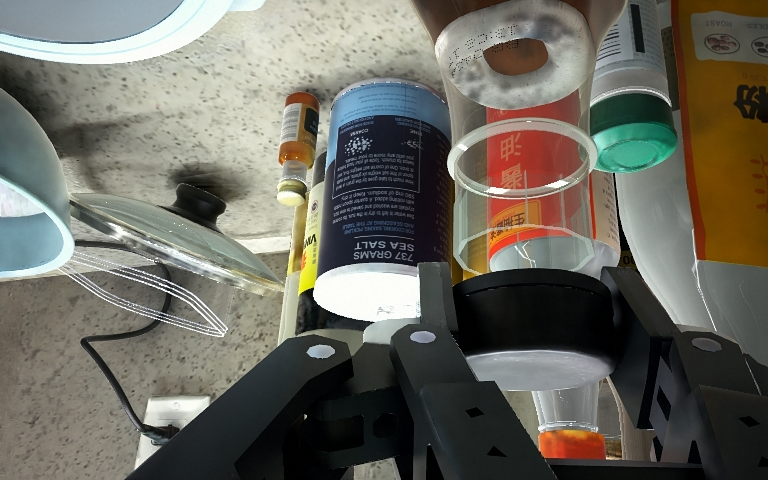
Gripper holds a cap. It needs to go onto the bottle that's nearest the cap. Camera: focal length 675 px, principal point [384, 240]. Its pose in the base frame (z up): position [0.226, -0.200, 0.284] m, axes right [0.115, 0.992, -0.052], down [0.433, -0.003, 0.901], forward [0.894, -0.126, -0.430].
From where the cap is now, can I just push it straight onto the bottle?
Yes. It's lined up and straight, so slide it straight on.

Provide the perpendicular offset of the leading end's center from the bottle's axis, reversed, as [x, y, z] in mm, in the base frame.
[0.1, -0.1, 0.0]

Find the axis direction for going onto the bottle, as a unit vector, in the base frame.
[0.00, 0.00, -1.00]

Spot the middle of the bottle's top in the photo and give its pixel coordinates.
[523, 255]

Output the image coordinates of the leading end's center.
[525, 299]

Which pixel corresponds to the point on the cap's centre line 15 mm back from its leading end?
[528, 359]

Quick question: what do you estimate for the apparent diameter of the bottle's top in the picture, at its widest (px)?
141 px

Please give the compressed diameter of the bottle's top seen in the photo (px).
57 px

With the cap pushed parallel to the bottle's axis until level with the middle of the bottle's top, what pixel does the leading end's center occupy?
[523, 255]

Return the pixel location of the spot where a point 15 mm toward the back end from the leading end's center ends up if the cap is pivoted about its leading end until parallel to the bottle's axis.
[527, 359]

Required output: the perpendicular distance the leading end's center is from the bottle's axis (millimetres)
0.2 mm
